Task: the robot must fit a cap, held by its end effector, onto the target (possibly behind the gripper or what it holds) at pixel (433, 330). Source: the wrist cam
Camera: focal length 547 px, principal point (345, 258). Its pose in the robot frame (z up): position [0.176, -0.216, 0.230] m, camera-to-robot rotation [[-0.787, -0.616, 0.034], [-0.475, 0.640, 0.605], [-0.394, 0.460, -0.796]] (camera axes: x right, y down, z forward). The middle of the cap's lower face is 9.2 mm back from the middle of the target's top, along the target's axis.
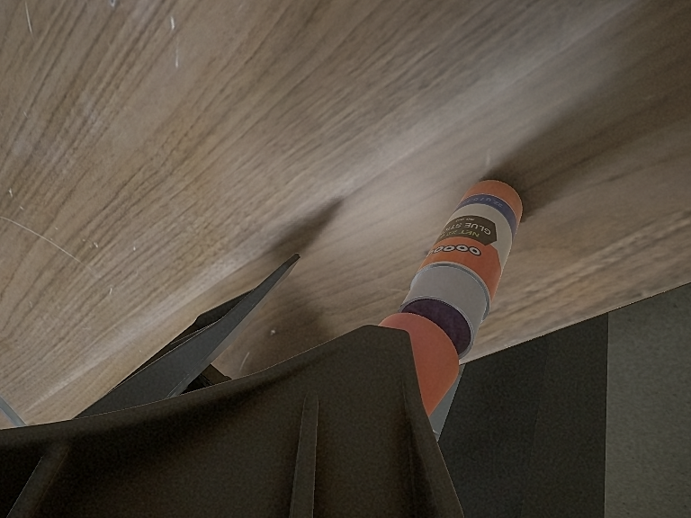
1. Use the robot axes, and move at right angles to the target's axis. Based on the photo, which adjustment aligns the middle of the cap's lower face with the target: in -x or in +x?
-x
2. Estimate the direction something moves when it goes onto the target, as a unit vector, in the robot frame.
[0.00, 0.00, -1.00]
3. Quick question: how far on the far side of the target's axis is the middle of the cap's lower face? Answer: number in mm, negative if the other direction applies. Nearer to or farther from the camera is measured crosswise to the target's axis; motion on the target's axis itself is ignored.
3.1
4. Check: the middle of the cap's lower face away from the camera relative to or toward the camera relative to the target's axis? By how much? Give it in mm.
Away, 3.1 mm
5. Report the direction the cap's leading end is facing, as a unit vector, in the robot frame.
[-0.16, -0.06, -0.99]
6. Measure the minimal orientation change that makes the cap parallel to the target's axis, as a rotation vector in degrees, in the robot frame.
[3, -9, 0]
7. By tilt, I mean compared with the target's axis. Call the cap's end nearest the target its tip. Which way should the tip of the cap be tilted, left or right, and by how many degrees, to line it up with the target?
Left, 10 degrees
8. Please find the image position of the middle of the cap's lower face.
(415, 353)
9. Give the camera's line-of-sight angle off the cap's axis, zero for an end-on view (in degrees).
43°
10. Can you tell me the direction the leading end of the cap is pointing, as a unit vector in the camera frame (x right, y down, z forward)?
[0.54, -0.39, 0.74]
